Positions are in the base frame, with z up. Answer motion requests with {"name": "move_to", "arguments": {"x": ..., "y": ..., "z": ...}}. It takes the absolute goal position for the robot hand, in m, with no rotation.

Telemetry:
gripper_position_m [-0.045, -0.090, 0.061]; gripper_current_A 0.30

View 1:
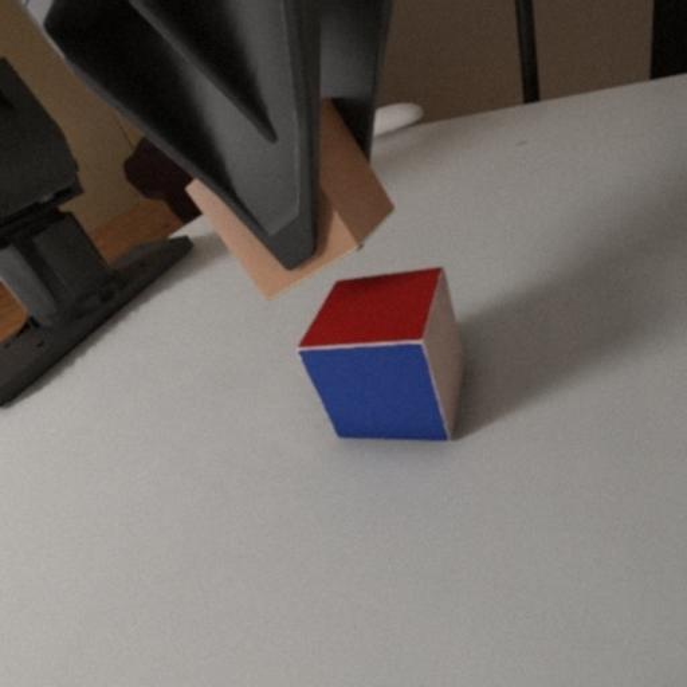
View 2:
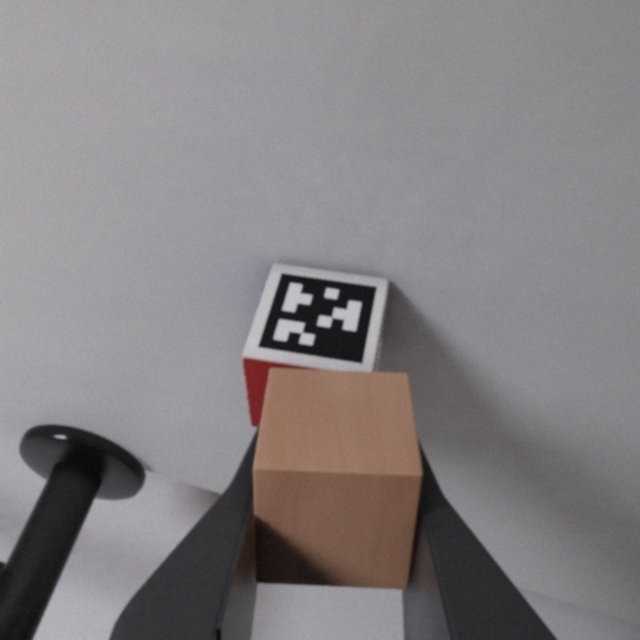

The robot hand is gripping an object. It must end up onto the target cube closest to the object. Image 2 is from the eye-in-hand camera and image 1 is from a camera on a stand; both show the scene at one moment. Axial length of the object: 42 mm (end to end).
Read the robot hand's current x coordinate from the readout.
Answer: -0.045 m
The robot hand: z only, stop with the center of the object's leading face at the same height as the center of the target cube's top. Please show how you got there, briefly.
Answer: Now at [-0.045, -0.090, 0.061]
Move by [0.000, 0.000, -0.013]
x: -0.045 + 0.000 = -0.045
y: -0.090 + 0.000 = -0.090
z: 0.061 - 0.013 = 0.048
Answer: {"name": "move_to", "arguments": {"x": -0.045, "y": -0.090, "z": 0.048}}
